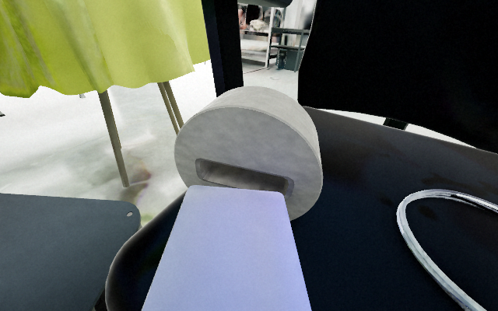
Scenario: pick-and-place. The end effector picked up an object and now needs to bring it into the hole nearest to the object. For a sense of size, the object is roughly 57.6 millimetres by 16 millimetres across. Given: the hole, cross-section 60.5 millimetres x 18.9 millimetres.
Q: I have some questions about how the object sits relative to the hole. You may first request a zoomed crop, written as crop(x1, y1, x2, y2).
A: crop(140, 111, 340, 311)
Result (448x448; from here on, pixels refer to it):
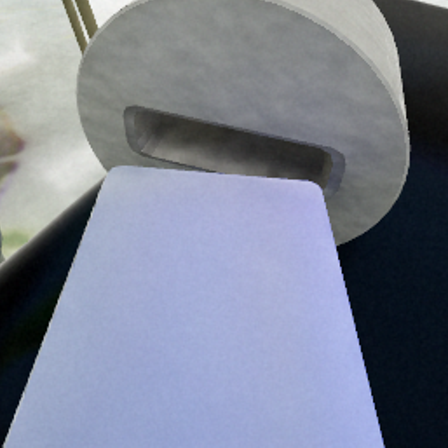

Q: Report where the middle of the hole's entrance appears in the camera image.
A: (228, 152)

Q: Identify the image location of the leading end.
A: (215, 188)

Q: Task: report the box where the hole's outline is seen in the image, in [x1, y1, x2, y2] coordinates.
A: [132, 107, 336, 197]

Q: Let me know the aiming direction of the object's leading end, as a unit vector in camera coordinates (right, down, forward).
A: [-0.02, -0.56, 0.83]

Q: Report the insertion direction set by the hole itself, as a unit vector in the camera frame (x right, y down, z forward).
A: [0.25, -0.56, 0.79]

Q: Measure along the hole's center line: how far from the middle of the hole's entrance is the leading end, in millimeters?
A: 12.8 mm

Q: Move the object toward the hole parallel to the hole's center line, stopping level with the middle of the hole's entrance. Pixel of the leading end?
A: (228, 156)

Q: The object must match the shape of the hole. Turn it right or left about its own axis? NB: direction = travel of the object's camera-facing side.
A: left

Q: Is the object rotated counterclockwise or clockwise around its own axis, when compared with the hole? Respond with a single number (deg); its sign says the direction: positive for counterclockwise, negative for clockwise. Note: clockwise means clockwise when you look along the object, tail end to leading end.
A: -4.0

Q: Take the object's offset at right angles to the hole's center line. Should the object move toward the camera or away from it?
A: toward

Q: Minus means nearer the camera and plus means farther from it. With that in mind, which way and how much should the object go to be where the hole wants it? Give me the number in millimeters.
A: -1.5 mm

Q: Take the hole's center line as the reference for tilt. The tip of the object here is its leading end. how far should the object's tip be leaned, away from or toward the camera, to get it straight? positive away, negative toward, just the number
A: -6.0°

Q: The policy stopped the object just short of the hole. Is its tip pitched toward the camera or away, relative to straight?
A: Its tip is pitched away from the camera.
